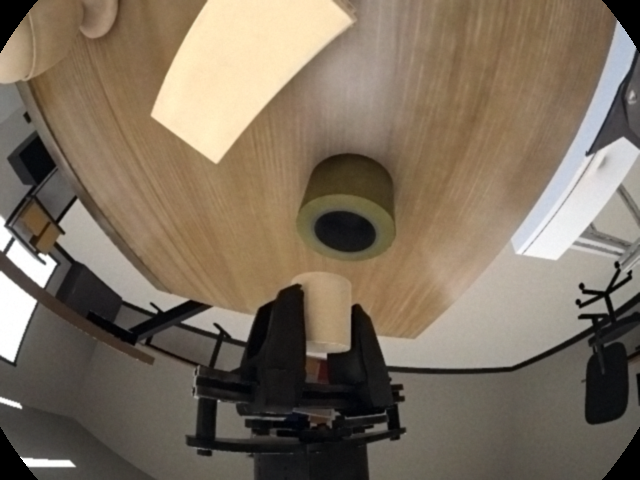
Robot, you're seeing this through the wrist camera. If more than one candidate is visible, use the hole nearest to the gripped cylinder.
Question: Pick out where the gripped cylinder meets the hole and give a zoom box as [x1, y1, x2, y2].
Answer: [230, 190, 430, 390]
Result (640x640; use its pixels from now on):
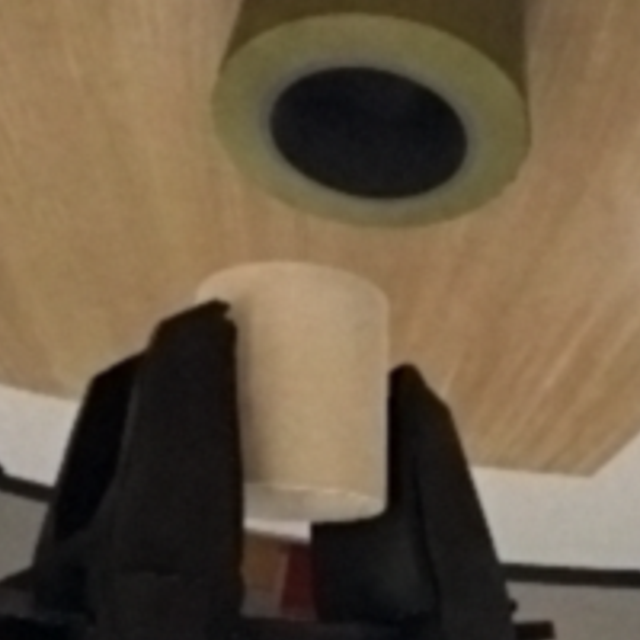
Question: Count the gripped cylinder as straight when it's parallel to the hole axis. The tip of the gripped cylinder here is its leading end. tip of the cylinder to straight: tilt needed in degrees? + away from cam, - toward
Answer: +3.9°
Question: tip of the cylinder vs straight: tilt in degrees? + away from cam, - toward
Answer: -3.9°
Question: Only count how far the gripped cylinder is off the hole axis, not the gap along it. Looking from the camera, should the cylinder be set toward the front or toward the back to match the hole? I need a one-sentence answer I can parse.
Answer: It should be set toward the front.
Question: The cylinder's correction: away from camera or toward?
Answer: Toward the camera.
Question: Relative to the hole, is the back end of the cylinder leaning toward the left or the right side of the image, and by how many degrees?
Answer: Toward the right side, 7.2 degrees
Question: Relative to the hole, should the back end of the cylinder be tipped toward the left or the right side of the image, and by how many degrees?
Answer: Toward the left side, 7.2 degrees
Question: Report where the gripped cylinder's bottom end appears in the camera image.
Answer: [293, 302]
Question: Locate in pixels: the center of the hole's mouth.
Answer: [367, 139]
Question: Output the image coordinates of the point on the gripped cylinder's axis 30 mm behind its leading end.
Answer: [282, 500]
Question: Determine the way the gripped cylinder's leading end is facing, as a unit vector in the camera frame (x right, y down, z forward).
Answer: [0.05, -0.83, 0.55]
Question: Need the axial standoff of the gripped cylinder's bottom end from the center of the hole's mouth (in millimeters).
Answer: 27 mm
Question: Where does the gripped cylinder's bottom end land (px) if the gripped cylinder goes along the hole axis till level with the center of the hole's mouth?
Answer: [320, 159]
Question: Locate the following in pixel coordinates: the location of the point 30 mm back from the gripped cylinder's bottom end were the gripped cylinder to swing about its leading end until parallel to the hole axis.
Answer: [255, 494]
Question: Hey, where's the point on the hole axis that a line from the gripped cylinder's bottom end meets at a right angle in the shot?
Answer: [345, 286]
